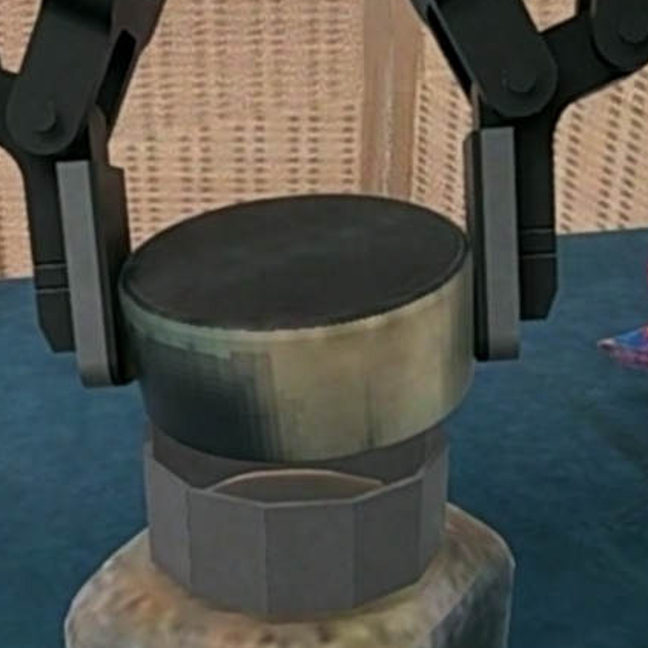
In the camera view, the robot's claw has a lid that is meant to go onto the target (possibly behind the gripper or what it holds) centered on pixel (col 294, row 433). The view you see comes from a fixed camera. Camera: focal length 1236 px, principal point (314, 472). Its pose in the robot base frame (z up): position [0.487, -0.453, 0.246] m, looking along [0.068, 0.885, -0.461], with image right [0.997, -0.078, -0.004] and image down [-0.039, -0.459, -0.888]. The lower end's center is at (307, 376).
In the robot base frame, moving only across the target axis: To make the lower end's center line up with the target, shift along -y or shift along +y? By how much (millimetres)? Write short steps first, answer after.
Move right ≈ -2.4 mm, along [1.00, -0.06, 0.00]
Move to the far side ≈ -9.8 mm, along [0.06, 1.00, 0.00]
y: -2.4 × -0.06 + -9.8 × 1.0 = -9.7 mm
Answer: -y, 9.7 mm
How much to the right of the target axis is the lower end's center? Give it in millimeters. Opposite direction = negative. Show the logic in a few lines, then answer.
Lower end at (307, 376), target at (294, 433)
Gap along the axis ≈ 6.9 mm
Pushed straight on, it lands at (307, 410)
Its miss has a component of 13.1 px right
Scale that way ≈ 5.48 px/mm
Offset = 13.1 / 5.48 = 2.4 mm
Answer: 2.4
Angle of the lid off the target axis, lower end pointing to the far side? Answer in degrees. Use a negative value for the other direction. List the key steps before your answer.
Lower end at (307, 376)
20 mm back along its center line: (296, 275)
If it were straight, that would be at (306, 271)
The difference has a component of 2.9 px to the near side
At about 1.81 px/mm, that's 2.9 / 1.81 = 1.6 mm
Its top leans asin(1.6 / 20) = 5° that way, so its lower end points to the far side
Answer: 5
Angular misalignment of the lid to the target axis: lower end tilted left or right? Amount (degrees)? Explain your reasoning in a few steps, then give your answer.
Lower end at (307, 376)
20 mm back along its center line: (296, 275)
If it were straight, that would be at (306, 271)
The difference has a component of 9.9 px left
At about 5.7 px/mm, that's 9.9 / 5.7 = 1.7 mm
Its top leans asin(1.7 / 20) = 5° that way, so its lower end points right
Answer: right, 5°
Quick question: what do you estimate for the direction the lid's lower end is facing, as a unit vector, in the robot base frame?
[0.09, 0.08, -0.99]
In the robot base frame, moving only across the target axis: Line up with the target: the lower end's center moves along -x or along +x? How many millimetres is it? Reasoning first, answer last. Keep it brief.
Move right ≈ -2.4 mm, along [1.00, -0.06, 0.00]
Move to the far side ≈ -9.8 mm, along [0.06, 1.00, 0.00]
x: -2.4 × 1.0 + -9.8 × 0.06 = -3.0 mm
Answer: -x, 3.0 mm
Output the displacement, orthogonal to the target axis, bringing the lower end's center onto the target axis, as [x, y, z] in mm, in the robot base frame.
[-3.0, -9.6, 0.0]
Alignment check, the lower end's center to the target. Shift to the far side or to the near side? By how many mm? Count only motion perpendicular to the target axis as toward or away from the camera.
near side, 9.8 mm
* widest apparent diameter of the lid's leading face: 333 px
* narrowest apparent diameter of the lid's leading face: 155 px
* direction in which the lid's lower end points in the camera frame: [0.09, 0.84, 0.53]
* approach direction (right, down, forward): [0.00, 0.89, 0.46]
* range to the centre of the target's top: 22.1 cm
